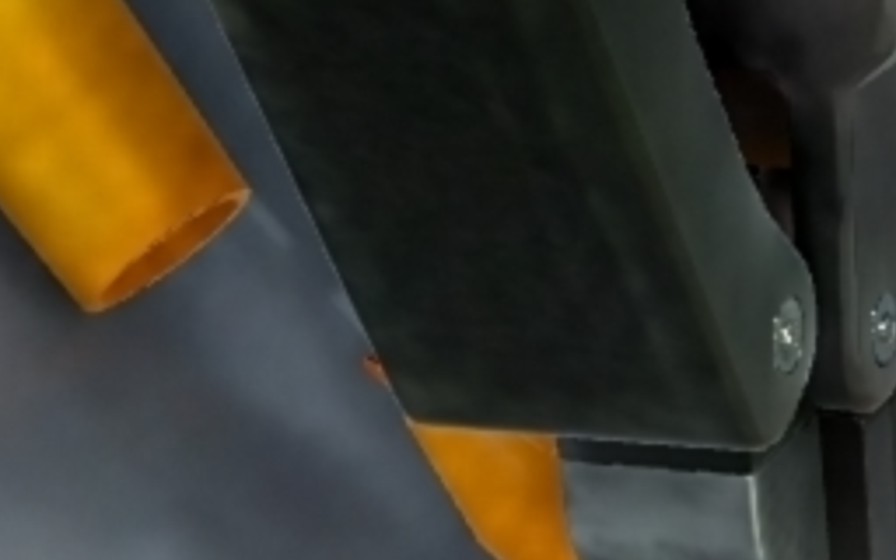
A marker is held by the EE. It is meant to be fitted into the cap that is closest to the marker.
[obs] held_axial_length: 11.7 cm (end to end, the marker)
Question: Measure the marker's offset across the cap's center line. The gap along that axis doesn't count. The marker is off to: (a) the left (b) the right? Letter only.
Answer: b
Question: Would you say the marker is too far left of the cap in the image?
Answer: No
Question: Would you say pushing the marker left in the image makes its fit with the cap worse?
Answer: No
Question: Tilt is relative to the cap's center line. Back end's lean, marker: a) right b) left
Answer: a
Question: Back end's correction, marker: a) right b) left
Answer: b
